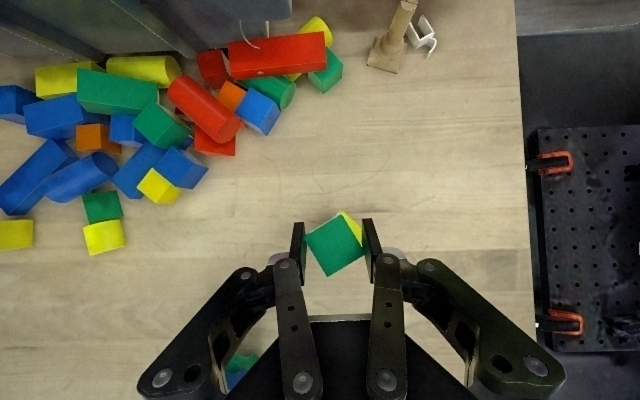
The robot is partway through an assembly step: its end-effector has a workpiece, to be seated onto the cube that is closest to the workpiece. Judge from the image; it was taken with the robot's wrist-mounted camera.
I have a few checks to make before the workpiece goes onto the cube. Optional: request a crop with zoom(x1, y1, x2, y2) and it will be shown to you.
zoom(280, 170, 400, 290)
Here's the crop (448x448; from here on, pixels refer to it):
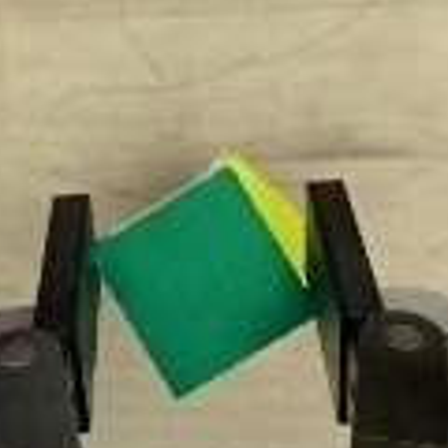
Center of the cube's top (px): x=240, y=246
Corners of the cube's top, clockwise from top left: x=233, y=149, x=337, y=245, x=246, y=344, x=143, y=247
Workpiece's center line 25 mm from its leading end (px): x=203, y=279
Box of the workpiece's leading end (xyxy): [102, 161, 301, 361]
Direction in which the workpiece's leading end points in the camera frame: [0.04, 0.04, 1.00]
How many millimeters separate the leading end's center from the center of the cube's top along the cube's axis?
Hard to tell when looking along the axis: probably 0 to 17 mm. A side view would help.
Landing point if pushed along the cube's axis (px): x=200, y=254
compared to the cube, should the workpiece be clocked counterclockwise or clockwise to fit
counterclockwise
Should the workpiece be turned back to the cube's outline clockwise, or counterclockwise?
counterclockwise
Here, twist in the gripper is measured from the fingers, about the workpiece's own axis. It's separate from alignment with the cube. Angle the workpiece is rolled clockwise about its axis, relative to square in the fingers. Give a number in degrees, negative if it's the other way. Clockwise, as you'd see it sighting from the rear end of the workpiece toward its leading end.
-28
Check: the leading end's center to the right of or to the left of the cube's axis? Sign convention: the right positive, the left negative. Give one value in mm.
-9
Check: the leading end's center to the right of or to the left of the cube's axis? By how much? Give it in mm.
Left, 9 mm
